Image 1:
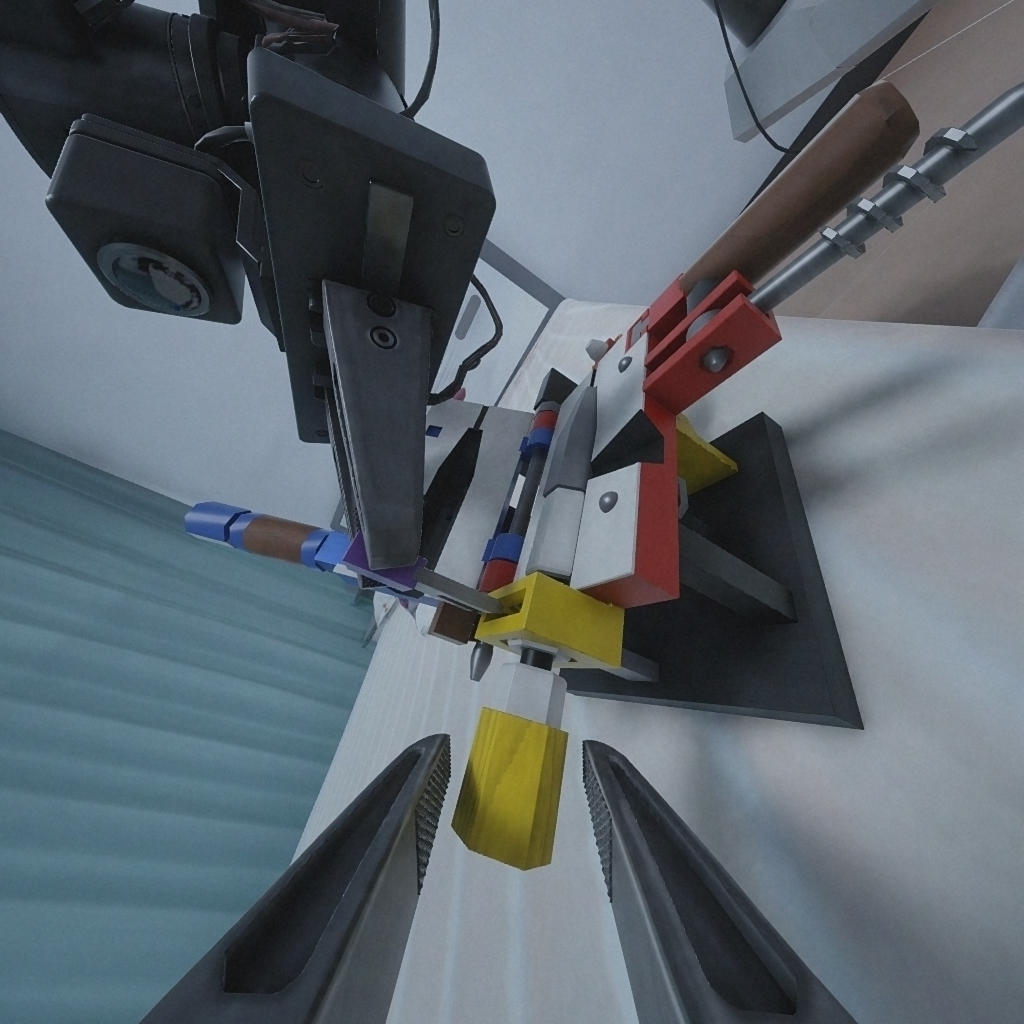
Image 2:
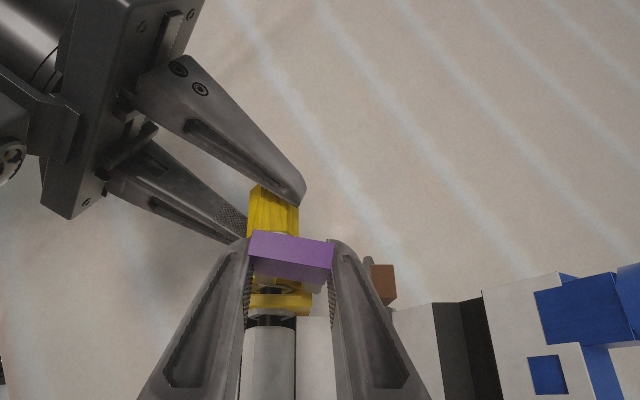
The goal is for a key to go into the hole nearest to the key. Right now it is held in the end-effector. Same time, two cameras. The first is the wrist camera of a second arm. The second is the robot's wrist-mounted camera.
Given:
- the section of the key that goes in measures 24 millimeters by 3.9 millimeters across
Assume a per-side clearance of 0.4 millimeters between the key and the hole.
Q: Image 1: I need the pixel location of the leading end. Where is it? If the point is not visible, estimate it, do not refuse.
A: [490, 609]

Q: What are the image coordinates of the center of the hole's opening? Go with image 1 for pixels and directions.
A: [502, 606]

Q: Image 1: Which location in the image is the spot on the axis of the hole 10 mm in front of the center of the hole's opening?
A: [471, 593]

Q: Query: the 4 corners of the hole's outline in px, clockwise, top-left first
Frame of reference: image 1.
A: [488, 602], [526, 588], [520, 611], [482, 622]

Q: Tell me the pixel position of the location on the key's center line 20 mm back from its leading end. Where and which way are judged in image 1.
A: [429, 583]

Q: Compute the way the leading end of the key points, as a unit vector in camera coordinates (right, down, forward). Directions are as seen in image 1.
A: [0.85, 0.45, 0.27]

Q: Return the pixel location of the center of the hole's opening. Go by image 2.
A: [270, 286]

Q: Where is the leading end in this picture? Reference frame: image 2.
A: [288, 286]

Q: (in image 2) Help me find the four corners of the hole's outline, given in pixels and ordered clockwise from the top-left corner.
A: [237, 278], [302, 278], [302, 295], [236, 295]

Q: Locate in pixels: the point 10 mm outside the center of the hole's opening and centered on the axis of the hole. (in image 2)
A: [269, 279]

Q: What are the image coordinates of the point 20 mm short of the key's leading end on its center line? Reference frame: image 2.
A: [289, 271]

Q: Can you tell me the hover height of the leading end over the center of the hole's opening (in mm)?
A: 1

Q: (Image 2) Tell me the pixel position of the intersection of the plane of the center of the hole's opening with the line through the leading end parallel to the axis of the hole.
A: [288, 286]

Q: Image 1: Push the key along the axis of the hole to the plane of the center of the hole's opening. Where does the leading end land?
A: [492, 610]

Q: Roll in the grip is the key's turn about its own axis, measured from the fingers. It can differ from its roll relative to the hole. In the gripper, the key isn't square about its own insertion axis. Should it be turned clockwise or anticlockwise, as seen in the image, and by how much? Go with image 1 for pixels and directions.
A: anticlockwise, 9°

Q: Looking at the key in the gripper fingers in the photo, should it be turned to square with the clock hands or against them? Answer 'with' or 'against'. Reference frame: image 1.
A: against

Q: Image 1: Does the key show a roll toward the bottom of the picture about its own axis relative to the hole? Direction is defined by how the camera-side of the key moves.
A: yes

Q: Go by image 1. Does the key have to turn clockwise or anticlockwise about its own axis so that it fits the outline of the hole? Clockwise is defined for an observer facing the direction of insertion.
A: anticlockwise

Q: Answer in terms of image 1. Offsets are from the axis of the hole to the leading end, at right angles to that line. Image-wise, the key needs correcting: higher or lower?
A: Higher

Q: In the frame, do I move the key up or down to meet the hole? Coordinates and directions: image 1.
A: up

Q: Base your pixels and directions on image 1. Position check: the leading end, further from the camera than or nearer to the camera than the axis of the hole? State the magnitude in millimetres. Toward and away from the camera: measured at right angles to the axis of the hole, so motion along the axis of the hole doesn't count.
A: 7 mm further

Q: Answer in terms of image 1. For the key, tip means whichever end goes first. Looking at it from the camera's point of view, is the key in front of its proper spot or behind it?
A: behind

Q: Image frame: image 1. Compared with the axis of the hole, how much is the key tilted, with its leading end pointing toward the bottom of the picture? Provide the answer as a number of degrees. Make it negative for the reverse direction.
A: 0
